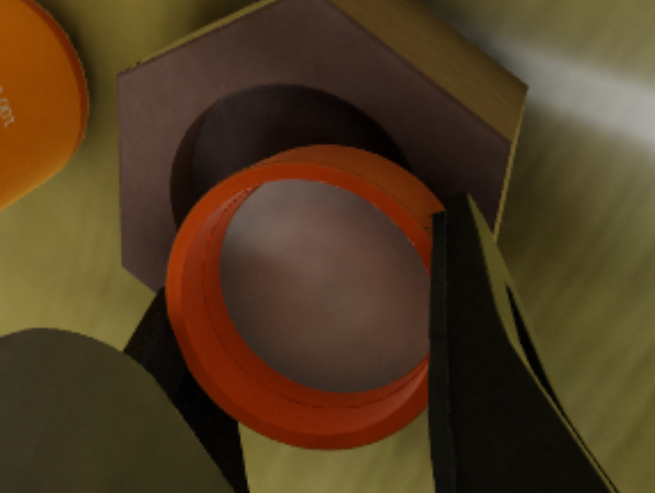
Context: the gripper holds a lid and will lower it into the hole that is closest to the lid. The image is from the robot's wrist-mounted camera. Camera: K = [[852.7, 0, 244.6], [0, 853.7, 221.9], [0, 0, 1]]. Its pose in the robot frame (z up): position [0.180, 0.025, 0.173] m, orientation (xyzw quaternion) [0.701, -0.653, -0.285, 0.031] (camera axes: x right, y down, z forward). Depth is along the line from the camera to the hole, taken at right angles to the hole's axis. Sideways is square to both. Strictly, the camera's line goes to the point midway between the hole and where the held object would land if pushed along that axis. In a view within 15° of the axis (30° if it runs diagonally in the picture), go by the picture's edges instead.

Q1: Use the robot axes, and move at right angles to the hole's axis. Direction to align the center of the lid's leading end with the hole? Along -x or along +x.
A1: +x
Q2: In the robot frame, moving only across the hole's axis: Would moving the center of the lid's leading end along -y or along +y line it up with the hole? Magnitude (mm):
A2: +y, 10 mm
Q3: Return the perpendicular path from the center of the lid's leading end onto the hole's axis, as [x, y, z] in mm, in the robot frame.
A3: [8.3, 10.5, 0.0]
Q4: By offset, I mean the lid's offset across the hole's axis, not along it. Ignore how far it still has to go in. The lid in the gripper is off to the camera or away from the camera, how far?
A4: Away from the camera, 2 mm.
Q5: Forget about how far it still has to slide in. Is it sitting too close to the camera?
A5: No
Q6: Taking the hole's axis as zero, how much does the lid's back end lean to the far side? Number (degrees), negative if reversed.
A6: -9
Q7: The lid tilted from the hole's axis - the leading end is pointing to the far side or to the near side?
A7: far side
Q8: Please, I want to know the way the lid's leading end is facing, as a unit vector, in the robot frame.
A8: [-0.19, -0.01, -0.98]
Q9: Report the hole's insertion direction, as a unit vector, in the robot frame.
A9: [0.00, 0.00, -1.00]
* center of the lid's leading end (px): (332, 277)
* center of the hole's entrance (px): (290, 213)
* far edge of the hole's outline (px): (233, 302)
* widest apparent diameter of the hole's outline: 267 px
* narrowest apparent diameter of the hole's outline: 230 px
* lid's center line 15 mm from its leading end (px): (308, 304)
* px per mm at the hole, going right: 5.3
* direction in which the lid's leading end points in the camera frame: [0.37, -0.24, 0.90]
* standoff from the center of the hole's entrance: 7 mm
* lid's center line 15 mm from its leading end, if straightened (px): (308, 319)
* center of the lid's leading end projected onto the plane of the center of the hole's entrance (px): (342, 261)
